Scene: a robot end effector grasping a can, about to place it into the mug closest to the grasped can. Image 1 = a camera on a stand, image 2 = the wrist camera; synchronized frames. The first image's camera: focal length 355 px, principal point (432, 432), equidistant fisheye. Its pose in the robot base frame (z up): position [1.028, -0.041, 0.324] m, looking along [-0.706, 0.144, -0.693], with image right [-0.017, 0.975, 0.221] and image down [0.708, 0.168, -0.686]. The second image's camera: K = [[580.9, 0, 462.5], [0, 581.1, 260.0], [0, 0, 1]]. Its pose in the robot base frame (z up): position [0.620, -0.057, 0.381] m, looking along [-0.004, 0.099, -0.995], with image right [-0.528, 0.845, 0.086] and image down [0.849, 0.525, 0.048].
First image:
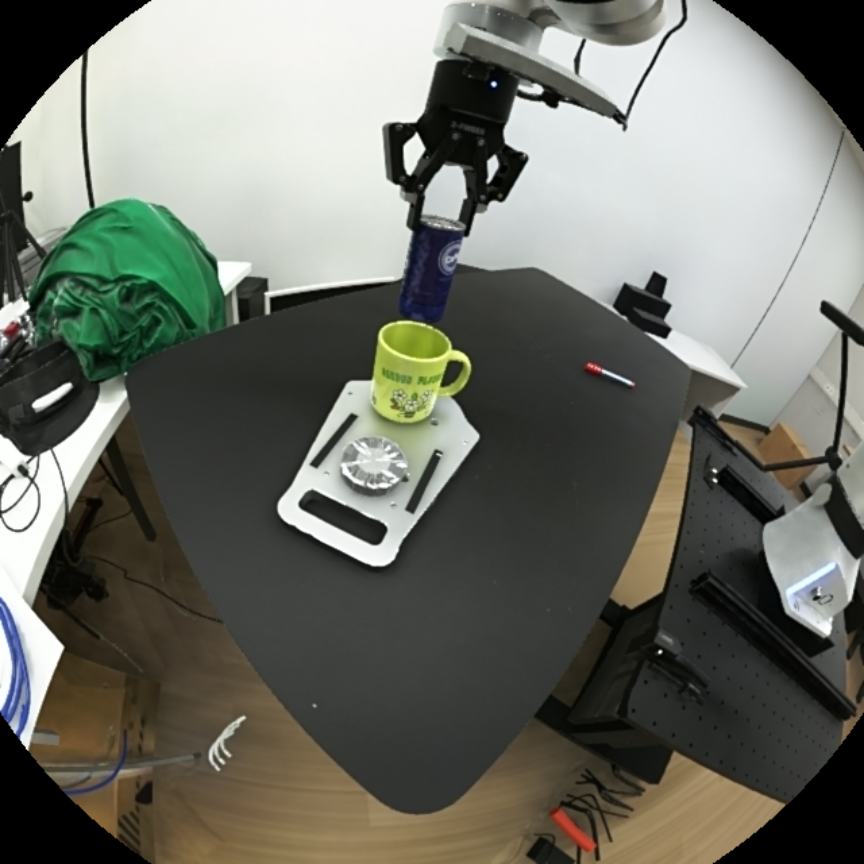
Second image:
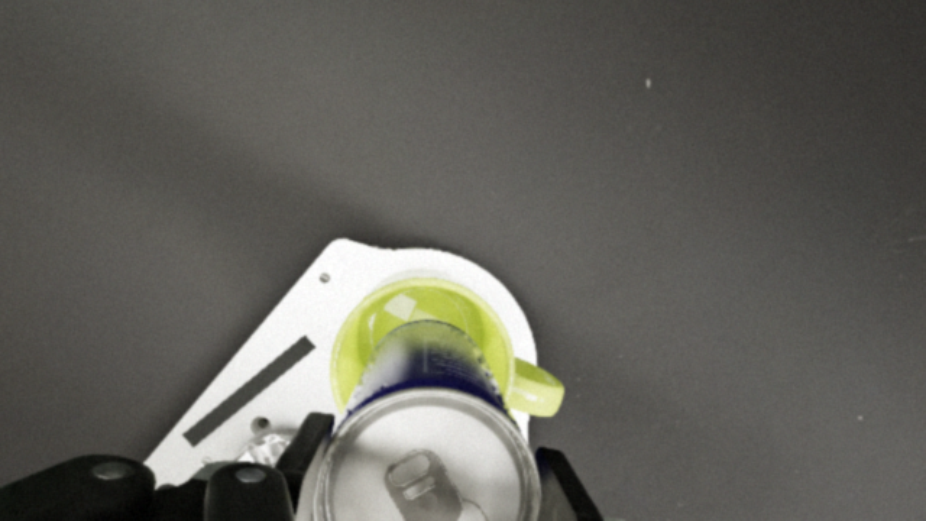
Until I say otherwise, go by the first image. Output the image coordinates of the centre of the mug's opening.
(415, 339)
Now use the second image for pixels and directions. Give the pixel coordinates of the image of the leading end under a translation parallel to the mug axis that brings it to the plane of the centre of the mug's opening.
(425, 362)
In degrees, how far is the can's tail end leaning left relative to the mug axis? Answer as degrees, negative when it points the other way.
1
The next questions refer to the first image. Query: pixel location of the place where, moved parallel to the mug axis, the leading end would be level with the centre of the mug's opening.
(414, 337)
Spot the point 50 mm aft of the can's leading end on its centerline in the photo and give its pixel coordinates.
(429, 271)
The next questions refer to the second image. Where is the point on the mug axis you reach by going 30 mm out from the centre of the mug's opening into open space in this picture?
(425, 388)
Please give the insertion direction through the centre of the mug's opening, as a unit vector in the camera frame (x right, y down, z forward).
[-0.09, -0.05, 1.00]
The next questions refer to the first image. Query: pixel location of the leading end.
(420, 312)
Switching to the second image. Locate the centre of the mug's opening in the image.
(423, 370)
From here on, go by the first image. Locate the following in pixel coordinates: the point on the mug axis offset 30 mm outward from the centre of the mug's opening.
(421, 316)
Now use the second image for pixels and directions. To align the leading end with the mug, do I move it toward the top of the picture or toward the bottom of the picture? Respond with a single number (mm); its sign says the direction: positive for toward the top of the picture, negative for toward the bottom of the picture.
-3.8
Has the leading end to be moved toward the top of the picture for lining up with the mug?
no
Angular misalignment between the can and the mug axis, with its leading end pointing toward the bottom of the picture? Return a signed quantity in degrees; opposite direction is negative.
0
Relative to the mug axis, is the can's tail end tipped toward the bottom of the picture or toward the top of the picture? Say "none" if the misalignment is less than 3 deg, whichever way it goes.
none
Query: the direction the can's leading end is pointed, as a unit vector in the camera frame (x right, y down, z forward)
[-0.06, -0.04, 1.00]
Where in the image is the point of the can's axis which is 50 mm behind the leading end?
(427, 421)
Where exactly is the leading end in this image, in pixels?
(426, 381)
